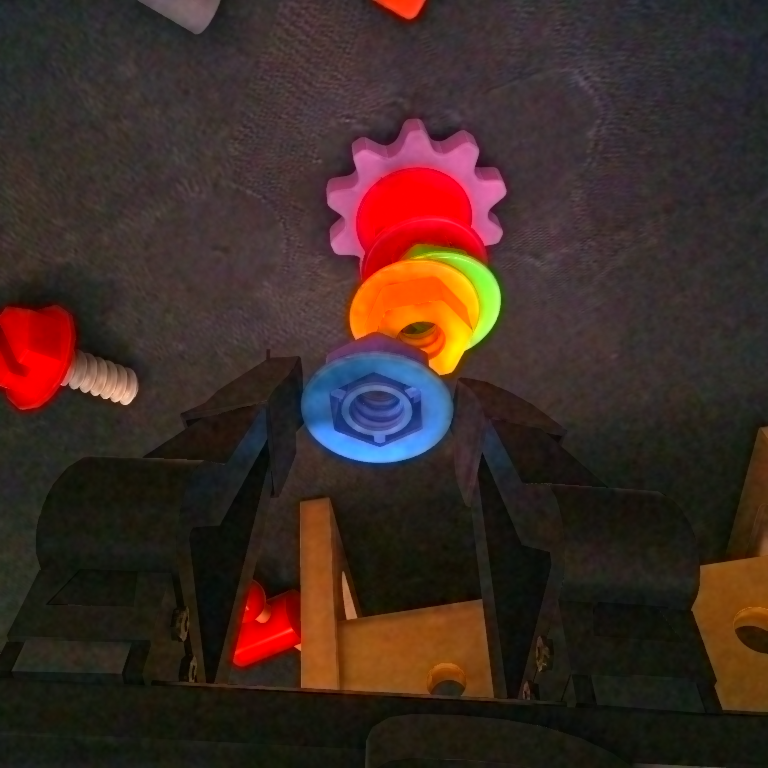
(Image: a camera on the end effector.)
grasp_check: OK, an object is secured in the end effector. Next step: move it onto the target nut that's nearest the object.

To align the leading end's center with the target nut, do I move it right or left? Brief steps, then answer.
Leading end at [378, 375], target nut at [420, 343]
Gap along the axis ≈ 11.9 mm
Pushed straight on, it lands at [374, 344]
Its miss has a component of 45.6 px left
Scale that way ≈ 3.99 px/mm
Offset = 45.6 / 3.99 = 11.4 mm
Answer: Right
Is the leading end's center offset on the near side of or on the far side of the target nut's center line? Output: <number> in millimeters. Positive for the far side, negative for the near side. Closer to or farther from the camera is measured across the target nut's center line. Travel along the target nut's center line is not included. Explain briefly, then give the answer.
Leading end at [378, 375], target nut at [420, 343]
Gap along the axis ≈ 11.9 mm
Pushed straight on, it lands at [374, 344]
Its miss has a component of 5.6 px to the near side
Scale that way ≈ 3.12 px/mm
Offset = 5.6 / 3.12 = 1.8 mm
Answer: -1.8
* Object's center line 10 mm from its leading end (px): [377, 404]
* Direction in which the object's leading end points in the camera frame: [0.03, -0.67, 0.74]
